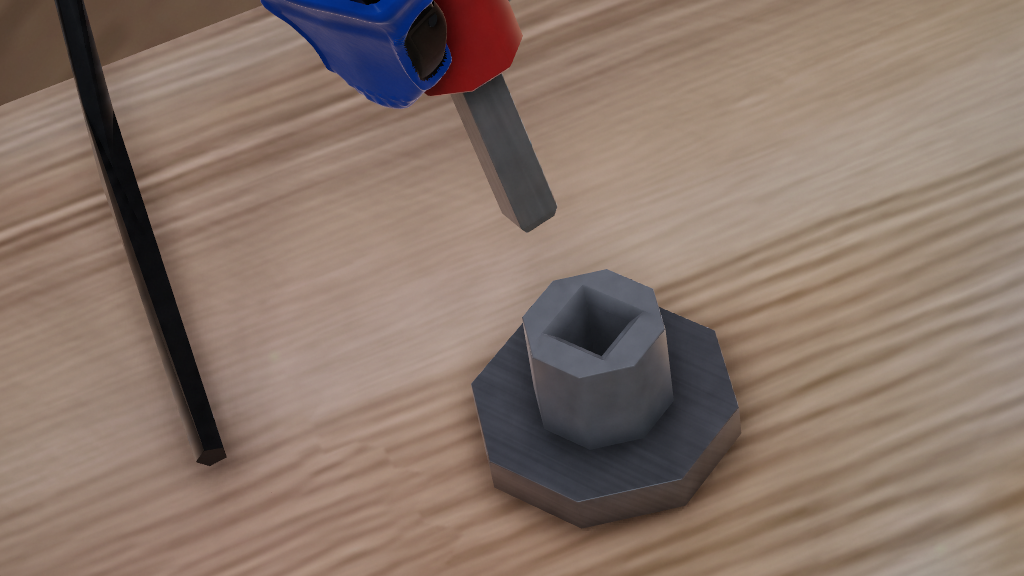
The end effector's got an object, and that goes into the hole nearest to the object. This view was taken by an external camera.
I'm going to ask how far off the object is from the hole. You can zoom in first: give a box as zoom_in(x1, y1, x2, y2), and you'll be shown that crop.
zoom_in(370, 60, 760, 450)
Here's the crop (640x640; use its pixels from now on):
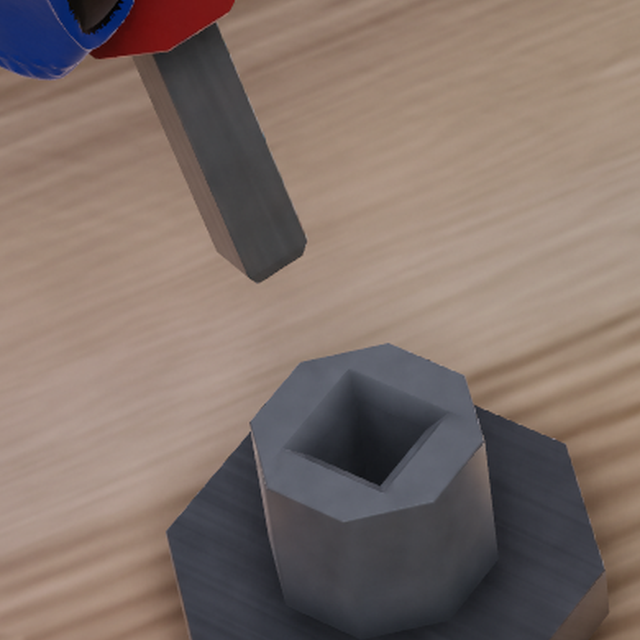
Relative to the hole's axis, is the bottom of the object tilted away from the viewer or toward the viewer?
Toward
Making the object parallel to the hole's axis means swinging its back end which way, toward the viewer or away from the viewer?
Toward
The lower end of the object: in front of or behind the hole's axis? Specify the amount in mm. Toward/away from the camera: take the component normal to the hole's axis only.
Behind, 2.7 mm
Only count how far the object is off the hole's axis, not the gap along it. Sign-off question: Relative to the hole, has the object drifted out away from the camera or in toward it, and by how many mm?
Out away from the camera, 2.7 mm
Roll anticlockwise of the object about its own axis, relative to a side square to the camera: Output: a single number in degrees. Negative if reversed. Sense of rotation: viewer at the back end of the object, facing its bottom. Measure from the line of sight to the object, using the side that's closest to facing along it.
16.6
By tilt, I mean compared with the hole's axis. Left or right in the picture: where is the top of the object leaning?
Left
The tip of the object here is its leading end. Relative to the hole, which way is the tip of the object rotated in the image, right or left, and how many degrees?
Right, 11.7 degrees
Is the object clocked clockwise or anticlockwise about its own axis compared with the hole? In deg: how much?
Clockwise, 23.5°
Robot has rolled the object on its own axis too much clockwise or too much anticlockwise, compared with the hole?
clockwise
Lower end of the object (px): [268, 259]
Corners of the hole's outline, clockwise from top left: [350, 373], [443, 413], [382, 487], [289, 446]
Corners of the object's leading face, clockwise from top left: [224, 264], [280, 228], [312, 255], [256, 291]
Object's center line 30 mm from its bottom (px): [171, 34]
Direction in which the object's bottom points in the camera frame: [0.33, 0.75, 0.58]
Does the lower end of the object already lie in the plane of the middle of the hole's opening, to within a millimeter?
No
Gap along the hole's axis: 25.7 mm
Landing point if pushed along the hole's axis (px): [294, 422]
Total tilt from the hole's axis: 16.0°
